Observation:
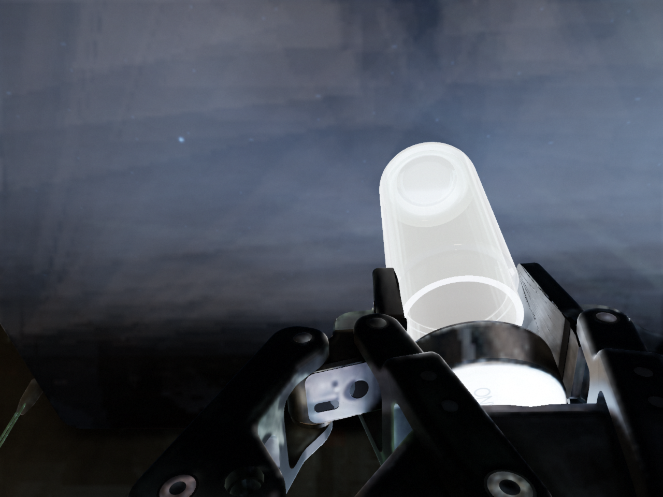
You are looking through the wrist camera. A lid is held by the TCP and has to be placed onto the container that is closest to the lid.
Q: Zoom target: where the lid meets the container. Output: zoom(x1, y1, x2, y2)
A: zoom(320, 257, 560, 497)
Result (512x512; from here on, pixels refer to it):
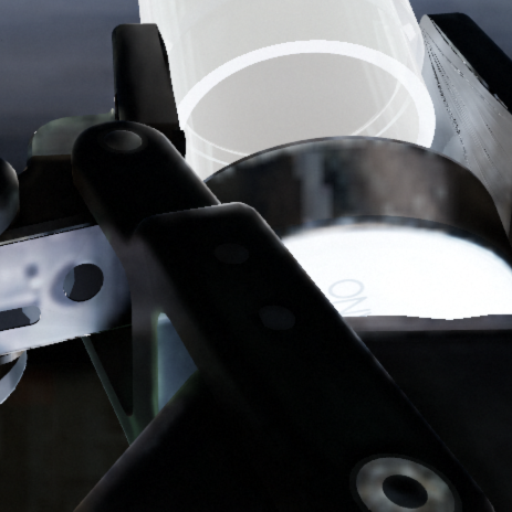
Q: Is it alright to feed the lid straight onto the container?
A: Not yet. Swing the lid's back end 4° nearer to the camera, pivoting on its leading end. Shift the lid 3 mm nearer to the camera. Then guide it straight on.
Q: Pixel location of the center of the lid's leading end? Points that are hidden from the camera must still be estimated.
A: (324, 241)
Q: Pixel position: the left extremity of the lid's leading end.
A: (164, 267)
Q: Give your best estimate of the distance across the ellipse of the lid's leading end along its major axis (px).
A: 336 px
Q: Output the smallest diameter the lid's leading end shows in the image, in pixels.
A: 194 px
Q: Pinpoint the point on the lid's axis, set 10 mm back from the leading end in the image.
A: (339, 307)
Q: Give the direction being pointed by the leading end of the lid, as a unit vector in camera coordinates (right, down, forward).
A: [0.02, -0.65, 0.76]
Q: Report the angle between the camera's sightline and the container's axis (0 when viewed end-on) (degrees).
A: 47°
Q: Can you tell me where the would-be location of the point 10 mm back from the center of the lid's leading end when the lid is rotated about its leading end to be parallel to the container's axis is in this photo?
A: (339, 304)
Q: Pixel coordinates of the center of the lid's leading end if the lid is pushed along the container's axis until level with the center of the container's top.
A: (303, 152)
